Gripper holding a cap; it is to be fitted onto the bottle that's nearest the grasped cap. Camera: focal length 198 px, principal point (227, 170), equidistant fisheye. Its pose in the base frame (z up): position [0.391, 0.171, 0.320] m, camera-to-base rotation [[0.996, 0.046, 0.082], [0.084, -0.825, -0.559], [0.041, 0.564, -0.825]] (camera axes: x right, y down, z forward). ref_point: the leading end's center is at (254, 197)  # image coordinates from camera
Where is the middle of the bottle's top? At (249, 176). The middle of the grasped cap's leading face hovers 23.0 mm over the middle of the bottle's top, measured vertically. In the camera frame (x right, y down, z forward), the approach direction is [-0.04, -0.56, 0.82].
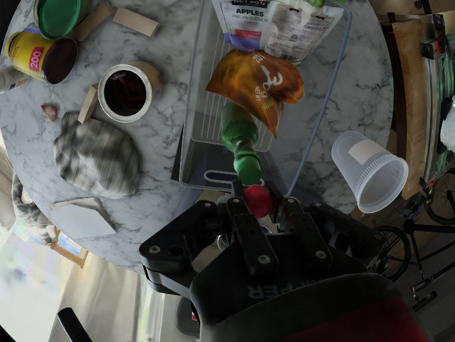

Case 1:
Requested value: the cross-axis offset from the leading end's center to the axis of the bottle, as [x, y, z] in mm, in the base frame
[-1.7, 4.4, 0.0]

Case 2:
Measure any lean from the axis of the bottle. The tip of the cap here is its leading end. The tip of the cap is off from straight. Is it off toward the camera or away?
away

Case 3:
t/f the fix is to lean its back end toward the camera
false

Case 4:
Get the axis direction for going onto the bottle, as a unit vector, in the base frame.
[0.00, 0.00, -1.00]

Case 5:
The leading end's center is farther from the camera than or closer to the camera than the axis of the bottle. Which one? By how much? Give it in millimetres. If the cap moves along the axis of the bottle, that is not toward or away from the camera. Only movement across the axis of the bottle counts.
Farther, 4.7 mm

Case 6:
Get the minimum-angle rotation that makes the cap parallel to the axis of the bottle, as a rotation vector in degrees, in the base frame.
[7, -1, 0]

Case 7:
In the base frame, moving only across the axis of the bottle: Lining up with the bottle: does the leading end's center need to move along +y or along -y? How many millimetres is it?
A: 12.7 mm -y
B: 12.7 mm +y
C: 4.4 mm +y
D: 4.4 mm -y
C
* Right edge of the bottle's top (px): (261, 173)
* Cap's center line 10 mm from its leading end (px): (257, 204)
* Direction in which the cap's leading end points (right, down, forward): [-0.06, -0.46, 0.88]
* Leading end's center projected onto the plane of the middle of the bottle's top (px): (251, 180)
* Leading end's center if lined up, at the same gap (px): (253, 193)
